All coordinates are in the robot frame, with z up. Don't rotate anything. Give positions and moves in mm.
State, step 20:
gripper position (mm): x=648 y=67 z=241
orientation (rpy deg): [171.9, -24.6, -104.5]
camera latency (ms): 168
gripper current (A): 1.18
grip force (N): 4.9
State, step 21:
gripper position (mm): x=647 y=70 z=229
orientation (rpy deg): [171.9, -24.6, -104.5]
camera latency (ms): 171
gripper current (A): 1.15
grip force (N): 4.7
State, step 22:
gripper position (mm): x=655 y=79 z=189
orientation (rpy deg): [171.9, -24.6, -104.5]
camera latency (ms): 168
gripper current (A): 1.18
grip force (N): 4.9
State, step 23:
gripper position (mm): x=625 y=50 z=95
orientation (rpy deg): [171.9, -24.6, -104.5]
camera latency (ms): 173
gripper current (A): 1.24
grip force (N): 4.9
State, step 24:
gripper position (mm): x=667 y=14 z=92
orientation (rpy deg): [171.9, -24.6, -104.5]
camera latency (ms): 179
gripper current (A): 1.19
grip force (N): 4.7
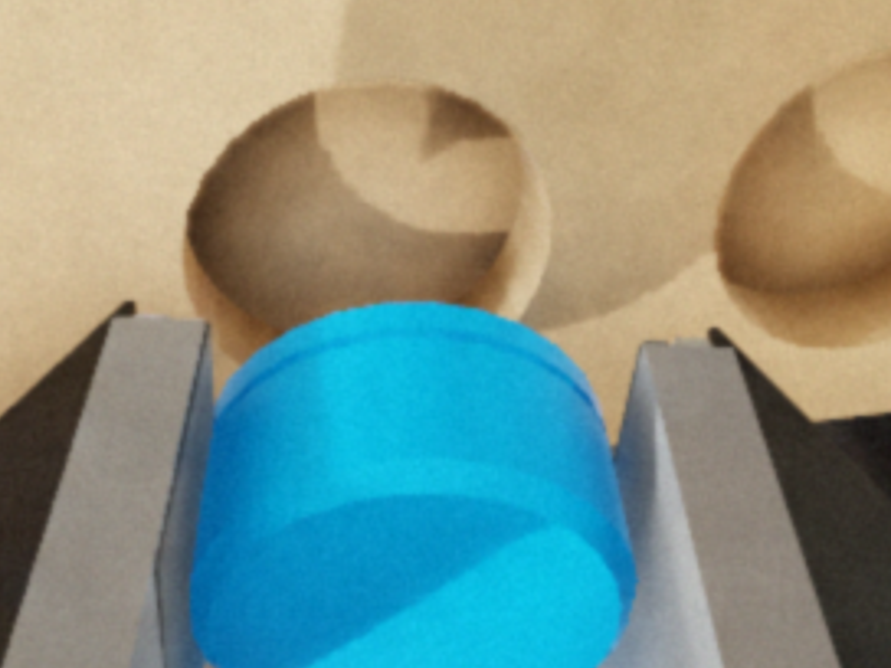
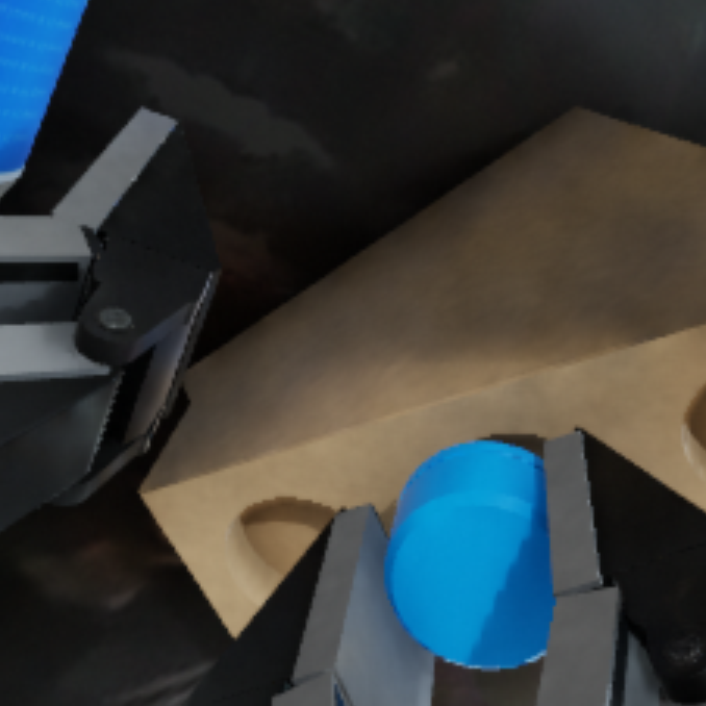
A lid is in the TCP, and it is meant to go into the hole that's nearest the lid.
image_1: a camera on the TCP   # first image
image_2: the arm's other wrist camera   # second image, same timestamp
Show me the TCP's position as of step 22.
x=655 y=79 z=189
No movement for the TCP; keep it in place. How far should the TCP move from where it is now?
x=0 y=0 z=0
